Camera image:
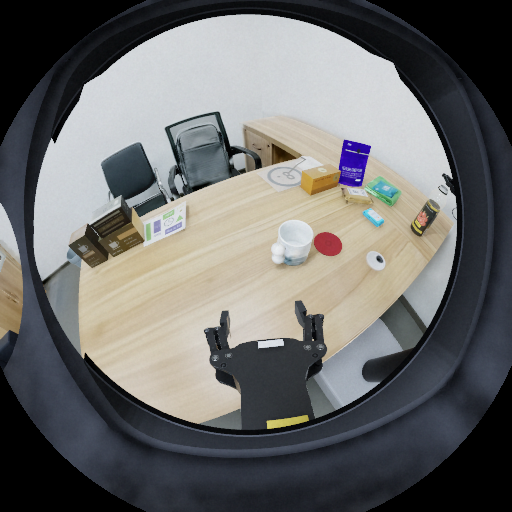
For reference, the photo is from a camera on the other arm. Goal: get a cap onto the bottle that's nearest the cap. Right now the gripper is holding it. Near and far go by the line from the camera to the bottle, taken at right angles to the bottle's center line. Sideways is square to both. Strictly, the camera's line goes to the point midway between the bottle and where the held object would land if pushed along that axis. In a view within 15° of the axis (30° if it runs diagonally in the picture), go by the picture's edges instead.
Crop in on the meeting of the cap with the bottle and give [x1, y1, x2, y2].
[400, 140, 500, 240]
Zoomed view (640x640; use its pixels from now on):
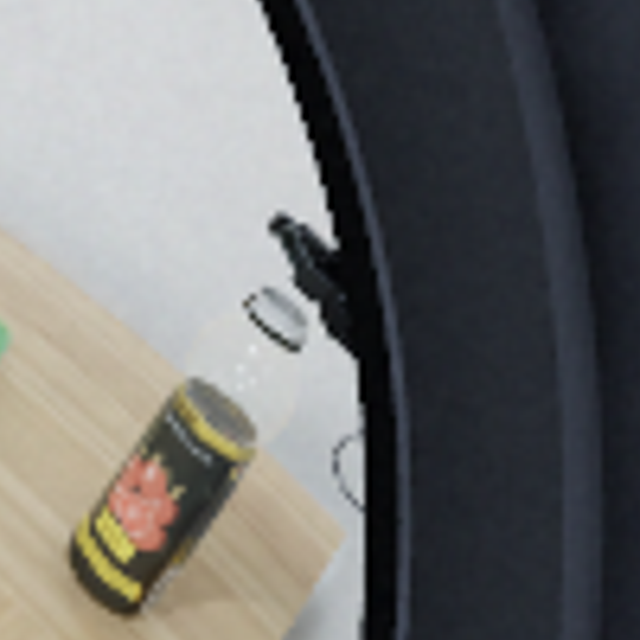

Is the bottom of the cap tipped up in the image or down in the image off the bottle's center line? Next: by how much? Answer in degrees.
28° up

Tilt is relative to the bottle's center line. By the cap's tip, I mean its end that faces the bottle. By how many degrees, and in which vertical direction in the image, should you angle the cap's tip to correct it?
28° down

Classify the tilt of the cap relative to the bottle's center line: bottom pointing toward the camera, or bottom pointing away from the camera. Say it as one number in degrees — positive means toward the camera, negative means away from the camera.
16

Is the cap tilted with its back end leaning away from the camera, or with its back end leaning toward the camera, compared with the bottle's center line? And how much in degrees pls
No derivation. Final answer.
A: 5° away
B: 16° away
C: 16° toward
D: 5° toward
B

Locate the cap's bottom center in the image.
(292, 267)

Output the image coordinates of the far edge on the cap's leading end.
(289, 263)

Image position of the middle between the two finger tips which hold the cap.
(289, 248)

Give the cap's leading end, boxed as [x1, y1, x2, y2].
[274, 232, 309, 303]

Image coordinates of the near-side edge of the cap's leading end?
(294, 272)

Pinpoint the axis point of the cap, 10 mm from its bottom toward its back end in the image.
(305, 259)

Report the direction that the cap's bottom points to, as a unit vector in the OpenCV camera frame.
[-0.41, 0.28, 0.87]

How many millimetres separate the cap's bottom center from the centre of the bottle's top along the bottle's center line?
Hard to tell from this far: probably 0 to 56 mm. A closer look would help.

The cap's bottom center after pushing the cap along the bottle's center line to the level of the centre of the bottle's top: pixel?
(277, 294)

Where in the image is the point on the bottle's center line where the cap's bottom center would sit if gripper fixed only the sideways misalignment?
(300, 278)
